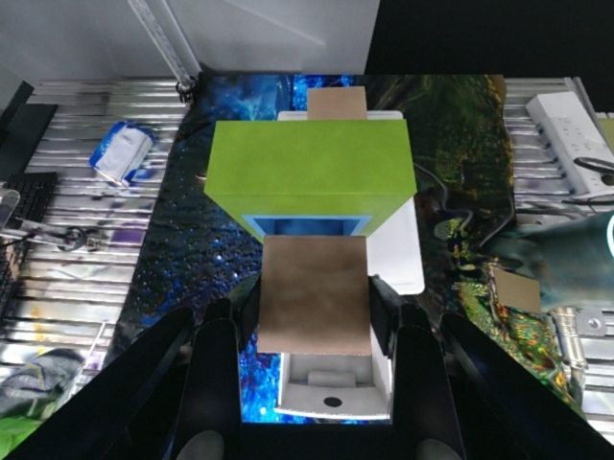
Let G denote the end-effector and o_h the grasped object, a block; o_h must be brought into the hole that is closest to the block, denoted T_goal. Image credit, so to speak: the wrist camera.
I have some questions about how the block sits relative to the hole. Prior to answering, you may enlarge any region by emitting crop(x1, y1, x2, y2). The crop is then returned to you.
crop(180, 160, 380, 360)
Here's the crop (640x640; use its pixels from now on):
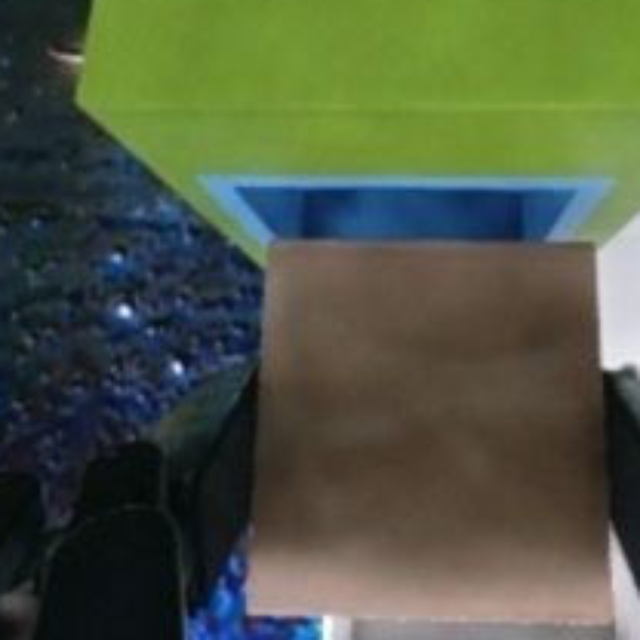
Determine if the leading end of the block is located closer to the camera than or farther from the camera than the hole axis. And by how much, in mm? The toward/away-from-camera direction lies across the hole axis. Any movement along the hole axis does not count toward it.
Can't tell exactly from this view: probably between 2.0 mm closer and 9.0 mm farther. A closer look or another angle would help.
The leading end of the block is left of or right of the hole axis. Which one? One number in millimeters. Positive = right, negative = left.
4.4
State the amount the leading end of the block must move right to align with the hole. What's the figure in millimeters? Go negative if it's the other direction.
-4.4
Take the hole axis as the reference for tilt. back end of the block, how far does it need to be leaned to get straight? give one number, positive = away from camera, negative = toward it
-5°
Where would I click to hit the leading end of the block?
[428, 264]
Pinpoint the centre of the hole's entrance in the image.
[408, 236]
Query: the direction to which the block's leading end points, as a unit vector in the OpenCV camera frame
[0.01, -0.98, 0.21]
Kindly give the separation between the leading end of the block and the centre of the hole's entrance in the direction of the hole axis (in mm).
5.4 mm
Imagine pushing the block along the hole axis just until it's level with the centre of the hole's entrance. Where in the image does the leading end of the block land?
[429, 240]
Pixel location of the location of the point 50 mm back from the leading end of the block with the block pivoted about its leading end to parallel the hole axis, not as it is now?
[427, 515]
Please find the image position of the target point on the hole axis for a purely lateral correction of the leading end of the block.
[408, 260]
